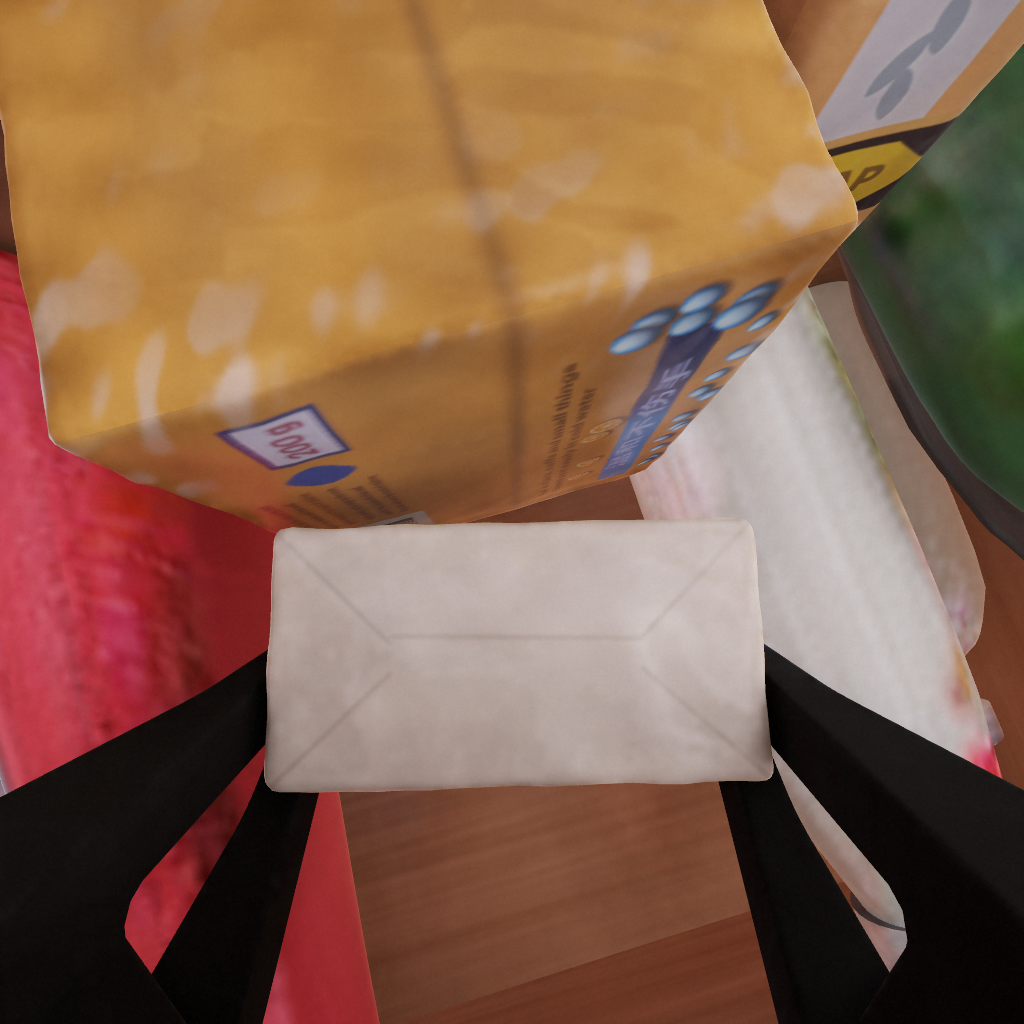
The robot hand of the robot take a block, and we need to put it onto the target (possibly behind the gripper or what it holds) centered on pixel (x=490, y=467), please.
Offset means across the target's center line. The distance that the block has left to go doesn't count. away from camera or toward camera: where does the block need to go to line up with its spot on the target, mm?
toward camera, 15.3 mm
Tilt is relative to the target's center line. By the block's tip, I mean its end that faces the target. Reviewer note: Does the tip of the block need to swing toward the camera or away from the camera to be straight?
The tip needs to swing 2° away from the camera.
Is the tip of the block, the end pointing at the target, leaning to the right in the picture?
Yes
